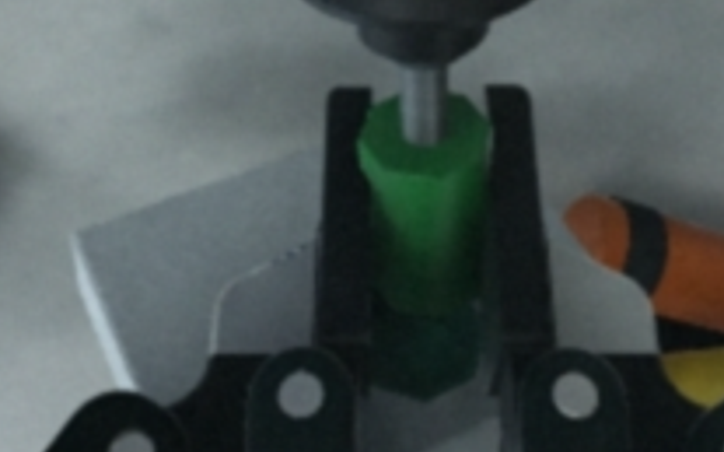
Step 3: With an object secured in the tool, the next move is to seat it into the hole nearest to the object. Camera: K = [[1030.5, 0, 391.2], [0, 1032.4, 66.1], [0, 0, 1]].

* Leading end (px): [429, 270]

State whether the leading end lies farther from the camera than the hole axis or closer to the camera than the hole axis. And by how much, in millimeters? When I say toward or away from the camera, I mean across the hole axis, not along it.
0 mm

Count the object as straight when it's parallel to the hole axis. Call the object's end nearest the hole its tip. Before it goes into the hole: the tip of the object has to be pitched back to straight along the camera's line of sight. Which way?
Away from the lens
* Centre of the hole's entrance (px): [413, 331]
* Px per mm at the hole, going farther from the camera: 5.7
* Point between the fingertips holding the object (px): [425, 118]
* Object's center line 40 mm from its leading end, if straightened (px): [479, 82]
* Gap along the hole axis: 16 mm
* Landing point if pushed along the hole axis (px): [414, 328]
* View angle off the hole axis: 31 degrees
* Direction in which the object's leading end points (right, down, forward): [0.04, 0.76, 0.64]
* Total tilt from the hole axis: 11 degrees
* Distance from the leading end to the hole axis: 0 mm
